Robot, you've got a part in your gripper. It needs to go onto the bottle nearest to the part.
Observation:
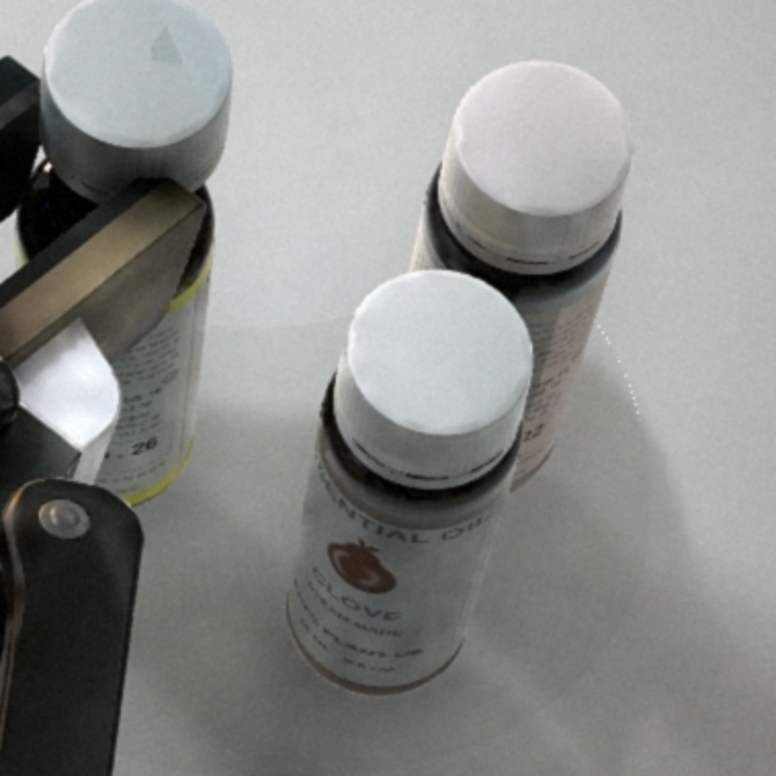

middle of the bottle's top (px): (118, 180)
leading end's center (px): (132, 127)
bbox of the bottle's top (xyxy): [48, 120, 187, 240]
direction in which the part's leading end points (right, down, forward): [-0.07, 0.44, 0.89]
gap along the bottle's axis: 9.3 mm
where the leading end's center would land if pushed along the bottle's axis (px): (130, 168)
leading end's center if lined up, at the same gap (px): (120, 139)
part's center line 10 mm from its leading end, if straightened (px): (135, 82)
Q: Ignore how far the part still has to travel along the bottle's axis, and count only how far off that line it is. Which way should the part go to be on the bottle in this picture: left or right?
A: left
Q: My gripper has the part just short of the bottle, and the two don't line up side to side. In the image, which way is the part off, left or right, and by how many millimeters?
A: Right, 1.3 mm
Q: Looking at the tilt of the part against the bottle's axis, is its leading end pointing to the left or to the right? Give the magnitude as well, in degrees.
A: left, 1°
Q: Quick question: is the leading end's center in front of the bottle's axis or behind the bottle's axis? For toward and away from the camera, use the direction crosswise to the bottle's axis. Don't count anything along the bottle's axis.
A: behind
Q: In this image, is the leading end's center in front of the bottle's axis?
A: no
